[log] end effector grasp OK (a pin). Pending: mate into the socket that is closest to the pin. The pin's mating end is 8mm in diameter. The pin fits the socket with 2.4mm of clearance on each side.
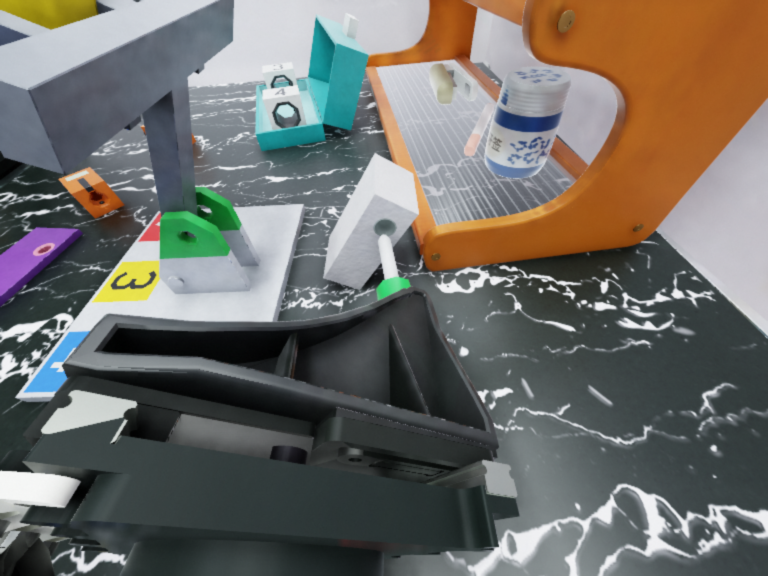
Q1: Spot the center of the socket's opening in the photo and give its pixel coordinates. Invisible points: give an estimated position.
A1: x=384, y=227
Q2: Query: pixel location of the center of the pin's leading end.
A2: x=383, y=237
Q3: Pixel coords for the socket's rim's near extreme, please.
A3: x=384, y=219
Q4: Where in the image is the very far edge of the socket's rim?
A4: x=385, y=235
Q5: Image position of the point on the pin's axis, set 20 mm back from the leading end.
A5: x=387, y=259
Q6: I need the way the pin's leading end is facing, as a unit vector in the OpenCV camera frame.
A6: [-0.13, -0.76, 0.63]
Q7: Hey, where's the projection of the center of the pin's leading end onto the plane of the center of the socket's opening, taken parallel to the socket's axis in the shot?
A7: x=383, y=233
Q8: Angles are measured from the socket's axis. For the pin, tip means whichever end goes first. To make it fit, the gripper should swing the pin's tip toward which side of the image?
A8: Right
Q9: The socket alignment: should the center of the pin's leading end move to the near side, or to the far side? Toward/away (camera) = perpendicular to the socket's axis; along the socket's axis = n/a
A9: near side
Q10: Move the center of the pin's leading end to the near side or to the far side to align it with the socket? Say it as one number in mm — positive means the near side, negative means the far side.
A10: 4
